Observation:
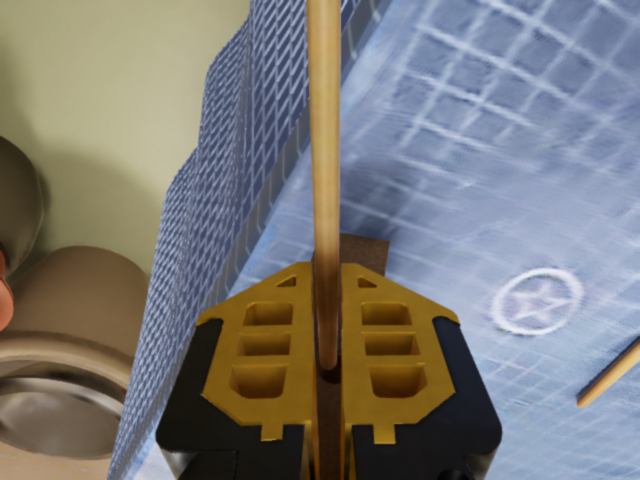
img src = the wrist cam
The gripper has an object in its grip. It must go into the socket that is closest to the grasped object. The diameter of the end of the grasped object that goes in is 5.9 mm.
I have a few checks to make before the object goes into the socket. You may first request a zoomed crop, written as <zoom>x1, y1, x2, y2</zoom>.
<zoom>270, 280, 380, 390</zoom>
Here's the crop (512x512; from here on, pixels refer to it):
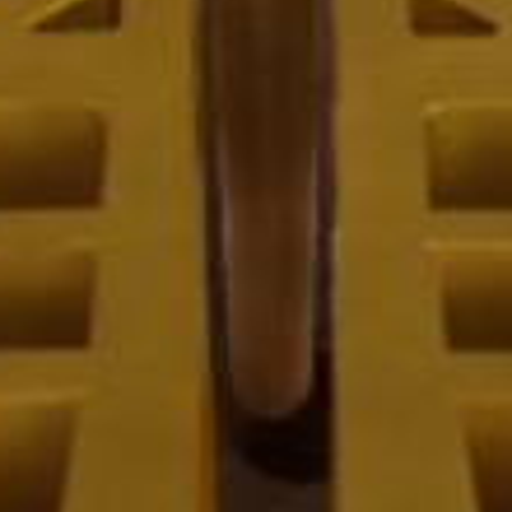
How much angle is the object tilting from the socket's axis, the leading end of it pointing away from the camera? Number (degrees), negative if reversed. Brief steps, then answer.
Leading end at (271, 403)
30 mm back along its center line: (267, 55)
If it were straight, that would be at (304, 119)
The difference has a component of 64.5 px away from the camera
At about 13.94 px/mm, that's 64.5 / 13.94 = 4.6 mm
Its back end leans asin(4.6 / 30) = 9° that way, so its leading end points towards the camera
Answer: -9
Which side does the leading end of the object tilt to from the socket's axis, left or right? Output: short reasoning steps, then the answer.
Leading end at (271, 403)
30 mm back along its center line: (267, 55)
If it were straight, that would be at (304, 119)
The difference has a component of 45.9 px left
At about 17.58 px/mm, that's 45.9 / 17.58 = 2.6 mm
Its back end leans asin(2.6 / 30) = 5° that way, so its leading end points right
Answer: right
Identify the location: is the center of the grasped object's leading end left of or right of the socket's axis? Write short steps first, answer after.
Leading end at (271, 403), socket at (300, 414)
Gap along the axis ≈ 1.7 mm
Pushed straight in, it lands at (270, 417)
Its miss has a component of 29.5 px left
Scale that way ≈ 15.53 px/mm
Offset = 29.5 / 15.53 = 1.9 mm
Answer: left
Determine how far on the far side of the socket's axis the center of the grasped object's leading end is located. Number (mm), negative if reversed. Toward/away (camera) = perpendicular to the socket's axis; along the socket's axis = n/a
-0.5
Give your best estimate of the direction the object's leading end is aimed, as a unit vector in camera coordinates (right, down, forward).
[0.02, 0.79, 0.61]
